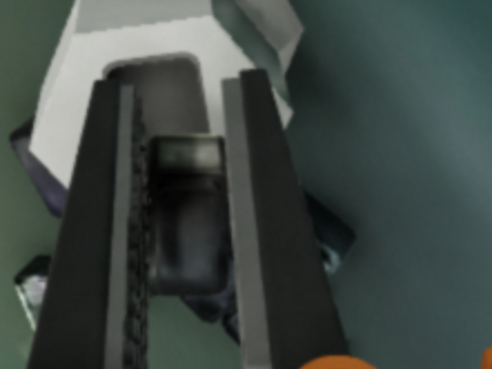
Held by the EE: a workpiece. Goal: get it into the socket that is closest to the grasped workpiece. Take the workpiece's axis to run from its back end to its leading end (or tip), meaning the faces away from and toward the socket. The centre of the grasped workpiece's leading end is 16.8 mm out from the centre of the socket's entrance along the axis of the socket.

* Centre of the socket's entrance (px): (161, 132)
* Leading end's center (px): (186, 195)
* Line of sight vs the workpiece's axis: 38.0°
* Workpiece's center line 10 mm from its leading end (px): (187, 231)
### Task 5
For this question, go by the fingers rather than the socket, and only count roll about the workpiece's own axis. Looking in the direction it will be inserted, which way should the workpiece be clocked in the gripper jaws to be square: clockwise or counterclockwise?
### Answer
Counterclockwise
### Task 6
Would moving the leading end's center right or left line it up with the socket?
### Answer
Left
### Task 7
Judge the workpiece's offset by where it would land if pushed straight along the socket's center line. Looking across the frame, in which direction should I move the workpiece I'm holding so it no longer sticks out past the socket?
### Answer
To the left.
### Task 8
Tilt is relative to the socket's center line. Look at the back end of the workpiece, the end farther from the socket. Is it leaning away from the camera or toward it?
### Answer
Away
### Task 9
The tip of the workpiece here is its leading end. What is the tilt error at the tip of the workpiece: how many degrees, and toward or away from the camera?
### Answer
6.9° toward the camera
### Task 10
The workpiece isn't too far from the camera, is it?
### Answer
Yes, it is.
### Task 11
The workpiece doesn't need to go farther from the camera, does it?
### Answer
No, it doesn't.
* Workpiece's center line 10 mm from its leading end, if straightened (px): (188, 226)
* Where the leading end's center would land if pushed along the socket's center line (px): (183, 150)
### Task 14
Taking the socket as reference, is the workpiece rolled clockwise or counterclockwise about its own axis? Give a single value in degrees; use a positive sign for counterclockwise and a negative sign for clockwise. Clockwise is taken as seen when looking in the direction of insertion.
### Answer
-8.7
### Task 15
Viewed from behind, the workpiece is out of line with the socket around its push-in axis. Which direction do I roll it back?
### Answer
Counterclockwise
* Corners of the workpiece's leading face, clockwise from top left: (145, 132), (229, 132), (224, 253), (145, 253)
